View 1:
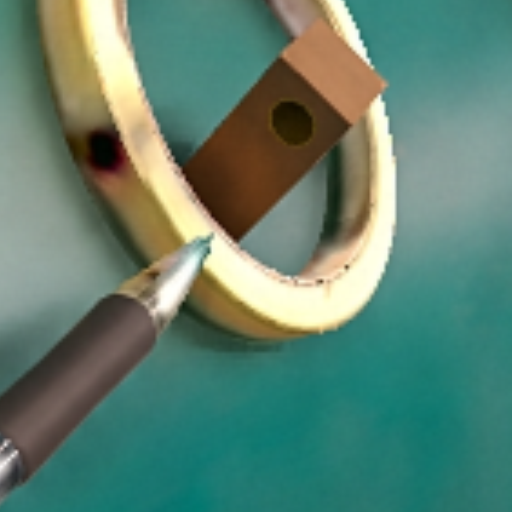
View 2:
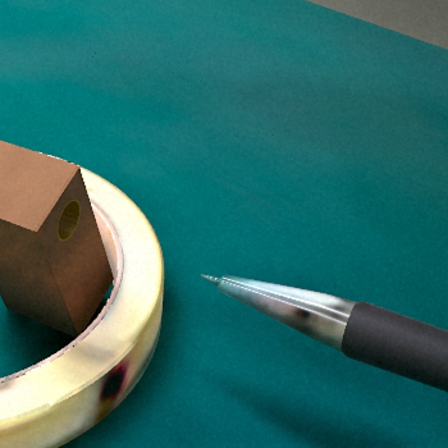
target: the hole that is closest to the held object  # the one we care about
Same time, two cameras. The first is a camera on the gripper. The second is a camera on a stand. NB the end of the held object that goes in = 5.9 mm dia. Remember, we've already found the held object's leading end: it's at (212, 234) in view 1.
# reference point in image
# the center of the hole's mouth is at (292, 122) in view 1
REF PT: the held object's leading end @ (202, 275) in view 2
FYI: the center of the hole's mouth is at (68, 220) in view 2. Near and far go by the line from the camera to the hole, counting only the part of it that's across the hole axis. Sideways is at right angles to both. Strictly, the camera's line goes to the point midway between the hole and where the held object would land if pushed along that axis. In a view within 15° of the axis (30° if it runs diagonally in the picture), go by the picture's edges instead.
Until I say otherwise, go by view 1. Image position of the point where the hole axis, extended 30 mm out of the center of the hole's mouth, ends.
(212, 204)

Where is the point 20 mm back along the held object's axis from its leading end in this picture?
(149, 300)

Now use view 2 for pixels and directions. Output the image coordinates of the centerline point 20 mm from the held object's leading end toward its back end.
(312, 314)

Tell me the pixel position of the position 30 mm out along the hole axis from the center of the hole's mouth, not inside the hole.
(221, 274)

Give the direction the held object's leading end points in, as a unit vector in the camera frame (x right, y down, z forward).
[-0.82, -0.25, 0.51]

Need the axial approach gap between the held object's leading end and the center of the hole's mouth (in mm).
24.3

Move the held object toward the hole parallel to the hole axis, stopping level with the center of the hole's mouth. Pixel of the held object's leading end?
(85, 233)

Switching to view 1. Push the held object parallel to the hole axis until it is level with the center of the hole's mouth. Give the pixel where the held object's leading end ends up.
(276, 167)

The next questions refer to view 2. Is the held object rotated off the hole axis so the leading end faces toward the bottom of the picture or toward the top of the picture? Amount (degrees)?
1° down

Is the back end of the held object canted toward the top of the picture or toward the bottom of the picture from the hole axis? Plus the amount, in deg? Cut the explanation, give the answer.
1° up

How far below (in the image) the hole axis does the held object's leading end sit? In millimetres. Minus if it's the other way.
+1.2

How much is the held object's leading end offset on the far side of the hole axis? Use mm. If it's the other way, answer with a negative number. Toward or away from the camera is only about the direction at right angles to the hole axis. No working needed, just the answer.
+8.7

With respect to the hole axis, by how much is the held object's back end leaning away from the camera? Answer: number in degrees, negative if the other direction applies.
-1

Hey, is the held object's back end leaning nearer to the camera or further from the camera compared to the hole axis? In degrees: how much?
1° nearer
